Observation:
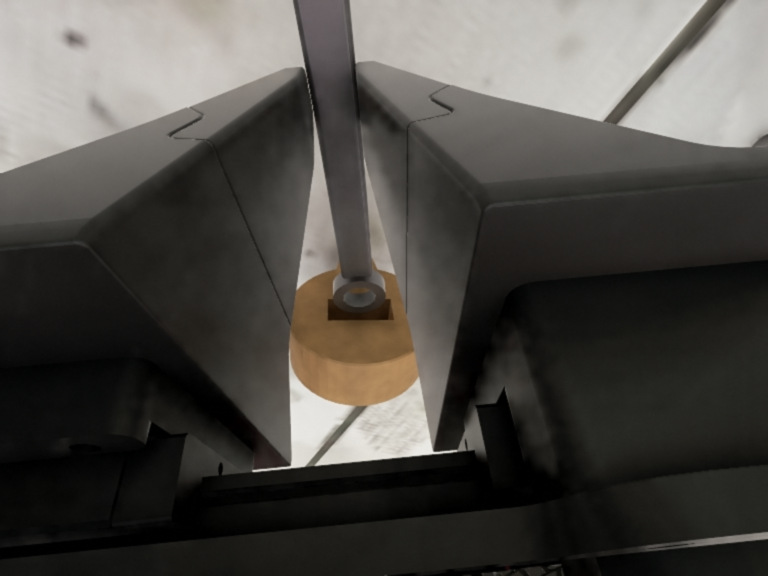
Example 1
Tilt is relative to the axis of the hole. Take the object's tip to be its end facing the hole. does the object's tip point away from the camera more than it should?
yes
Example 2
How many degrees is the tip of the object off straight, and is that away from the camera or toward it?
14°, away from the camera
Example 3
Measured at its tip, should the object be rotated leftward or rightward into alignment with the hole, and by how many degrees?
Leftward, 7°
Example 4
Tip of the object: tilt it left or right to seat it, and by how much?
Left by 7°
